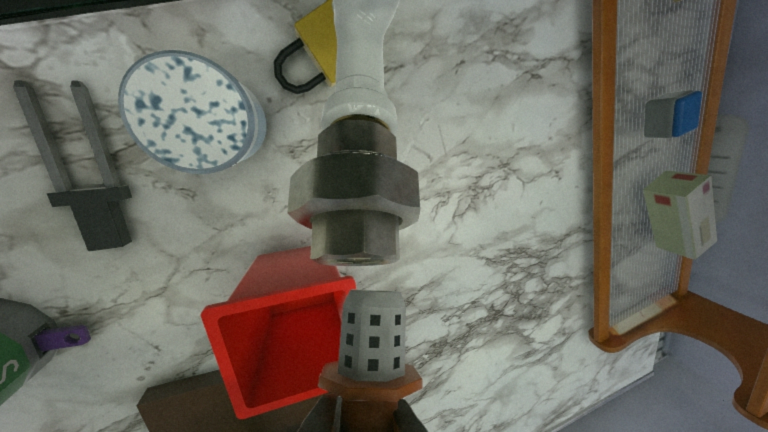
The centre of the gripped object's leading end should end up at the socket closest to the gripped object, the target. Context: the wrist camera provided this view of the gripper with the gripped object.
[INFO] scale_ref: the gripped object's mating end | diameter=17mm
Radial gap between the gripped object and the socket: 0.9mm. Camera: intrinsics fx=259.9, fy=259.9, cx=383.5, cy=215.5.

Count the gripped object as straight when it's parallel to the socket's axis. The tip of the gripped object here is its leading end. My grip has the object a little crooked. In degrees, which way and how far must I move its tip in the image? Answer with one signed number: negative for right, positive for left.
4°
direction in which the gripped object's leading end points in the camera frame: [0.04, -0.96, 0.27]
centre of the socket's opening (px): [356, 262]
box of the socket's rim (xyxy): [325, 258, 387, 265]
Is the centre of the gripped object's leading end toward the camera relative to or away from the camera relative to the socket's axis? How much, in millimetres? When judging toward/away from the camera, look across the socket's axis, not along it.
Unclear from this view: somewhere between 12.0 mm toward and 0.0 mm. I'd look again from closer, or from another side.
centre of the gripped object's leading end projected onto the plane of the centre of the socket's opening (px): [374, 260]
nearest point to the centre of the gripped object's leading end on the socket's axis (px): [356, 290]
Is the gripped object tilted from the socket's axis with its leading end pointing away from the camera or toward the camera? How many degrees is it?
1 degree toward
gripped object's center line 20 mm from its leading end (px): [370, 368]
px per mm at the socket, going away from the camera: 0.4
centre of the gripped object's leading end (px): [374, 290]
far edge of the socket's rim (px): [357, 265]
